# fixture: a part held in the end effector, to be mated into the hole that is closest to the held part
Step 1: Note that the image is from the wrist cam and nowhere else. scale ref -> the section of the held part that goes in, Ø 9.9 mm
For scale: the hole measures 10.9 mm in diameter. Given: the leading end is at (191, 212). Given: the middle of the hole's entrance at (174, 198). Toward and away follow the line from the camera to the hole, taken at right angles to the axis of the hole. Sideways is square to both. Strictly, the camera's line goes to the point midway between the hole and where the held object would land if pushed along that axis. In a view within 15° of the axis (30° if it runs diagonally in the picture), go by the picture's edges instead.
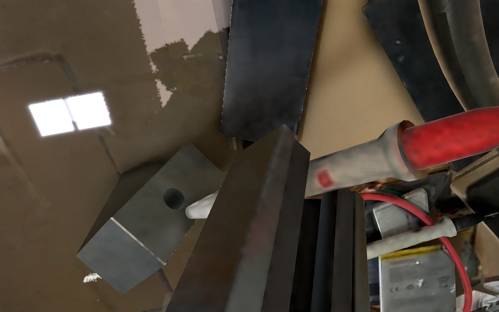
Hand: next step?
Swing the part's back end 11° toward the top of the picture and 14° to the far side, pivoting on its leading end. Move the part 10 mm toward the top of the picture. Then slide it straight in.
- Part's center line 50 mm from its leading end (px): (260, 192)
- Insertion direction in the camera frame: [-0.61, 0.52, 0.60]
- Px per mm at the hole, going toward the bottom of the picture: 2.2
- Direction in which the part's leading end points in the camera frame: [-0.61, 0.26, 0.75]
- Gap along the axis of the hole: 2 mm
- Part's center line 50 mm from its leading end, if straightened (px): (260, 155)
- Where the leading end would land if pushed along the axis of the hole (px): (188, 214)
